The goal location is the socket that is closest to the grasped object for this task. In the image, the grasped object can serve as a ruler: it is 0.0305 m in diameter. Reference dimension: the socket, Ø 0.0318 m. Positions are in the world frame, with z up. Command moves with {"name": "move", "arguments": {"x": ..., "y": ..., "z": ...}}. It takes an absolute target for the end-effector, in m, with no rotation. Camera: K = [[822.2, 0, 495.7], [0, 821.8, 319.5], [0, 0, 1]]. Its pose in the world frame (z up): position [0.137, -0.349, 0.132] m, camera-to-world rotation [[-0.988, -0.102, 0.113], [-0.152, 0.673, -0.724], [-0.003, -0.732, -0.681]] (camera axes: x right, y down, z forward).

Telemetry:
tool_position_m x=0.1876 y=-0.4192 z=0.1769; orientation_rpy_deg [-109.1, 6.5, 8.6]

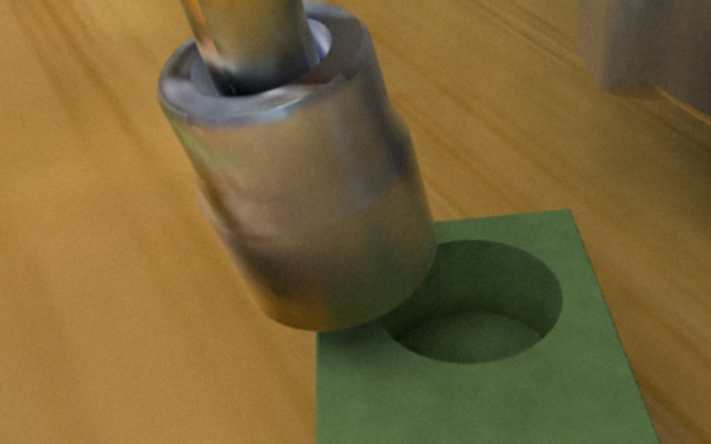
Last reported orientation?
[-109.1, 6.5, 8.6]
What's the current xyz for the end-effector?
x=0.1876 y=-0.4192 z=0.1769
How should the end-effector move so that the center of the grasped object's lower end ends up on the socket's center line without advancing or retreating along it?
{"name": "move", "arguments": {"x": 0.1692, "y": -0.4270, "z": 0.1769}}
